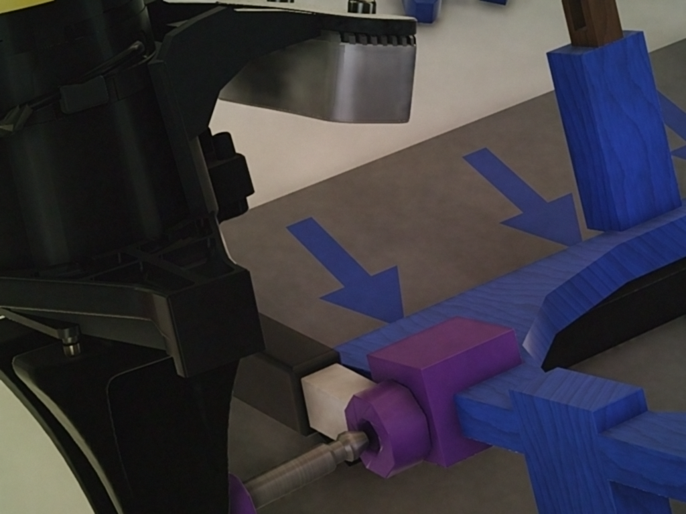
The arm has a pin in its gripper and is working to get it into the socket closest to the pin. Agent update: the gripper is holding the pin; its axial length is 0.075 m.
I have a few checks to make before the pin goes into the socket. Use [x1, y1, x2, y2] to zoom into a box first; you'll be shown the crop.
[270, 380, 400, 510]
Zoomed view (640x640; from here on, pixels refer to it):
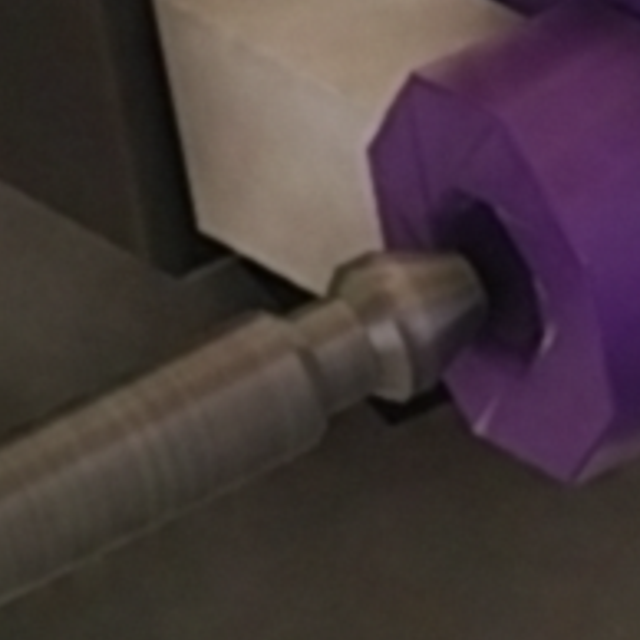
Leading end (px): [470, 283]
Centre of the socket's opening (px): [488, 278]
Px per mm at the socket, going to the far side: 8.0
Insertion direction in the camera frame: [0.82, -0.36, 0.45]
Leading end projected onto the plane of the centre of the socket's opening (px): [487, 275]
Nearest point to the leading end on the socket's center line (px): [471, 286]
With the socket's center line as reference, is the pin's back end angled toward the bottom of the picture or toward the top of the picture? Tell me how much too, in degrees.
Down, 1 degree
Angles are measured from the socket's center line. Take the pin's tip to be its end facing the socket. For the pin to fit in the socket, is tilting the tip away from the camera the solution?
Yes
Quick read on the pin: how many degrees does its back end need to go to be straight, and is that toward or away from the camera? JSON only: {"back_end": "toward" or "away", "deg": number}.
{"back_end": "toward", "deg": 6}
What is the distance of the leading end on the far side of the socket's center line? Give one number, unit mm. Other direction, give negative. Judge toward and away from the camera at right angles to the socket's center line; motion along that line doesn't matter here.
0.0
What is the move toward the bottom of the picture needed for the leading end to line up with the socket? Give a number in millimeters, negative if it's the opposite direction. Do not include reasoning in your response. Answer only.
0.2
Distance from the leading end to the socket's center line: 0.2 mm
